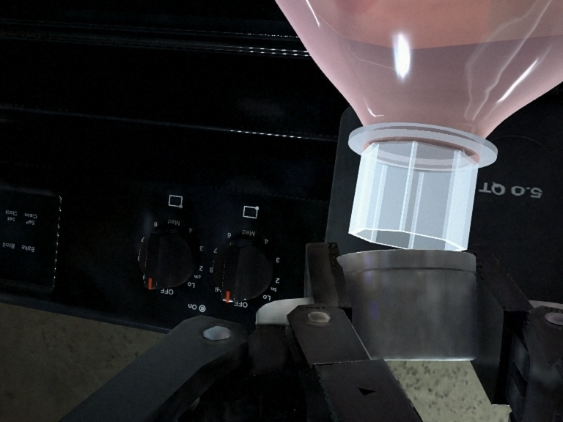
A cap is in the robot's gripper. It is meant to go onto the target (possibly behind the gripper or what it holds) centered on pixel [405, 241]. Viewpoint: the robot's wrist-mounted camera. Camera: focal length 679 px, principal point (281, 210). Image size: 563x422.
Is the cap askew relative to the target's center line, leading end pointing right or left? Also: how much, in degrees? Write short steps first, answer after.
Leading end at (403, 257)
20 mm back along its center line: (407, 345)
If it were straight, that would be at (391, 343)
The difference has a component of 16.2 px right
At about 4.52 px/mm, that's 16.2 / 4.52 = 3.6 mm
Its tail end leans asin(3.6 / 20) = 10° that way, so its leading end points left
Answer: Left, 10°
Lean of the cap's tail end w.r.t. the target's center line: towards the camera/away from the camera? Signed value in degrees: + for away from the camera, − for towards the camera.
-1
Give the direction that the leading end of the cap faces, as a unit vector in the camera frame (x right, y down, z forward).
[0.00, -0.98, 0.22]
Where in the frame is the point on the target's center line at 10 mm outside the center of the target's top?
(399, 285)
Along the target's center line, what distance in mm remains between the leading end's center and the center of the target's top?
3.0 mm
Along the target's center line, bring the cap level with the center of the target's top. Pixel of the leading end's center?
(405, 244)
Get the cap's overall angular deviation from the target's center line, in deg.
10°
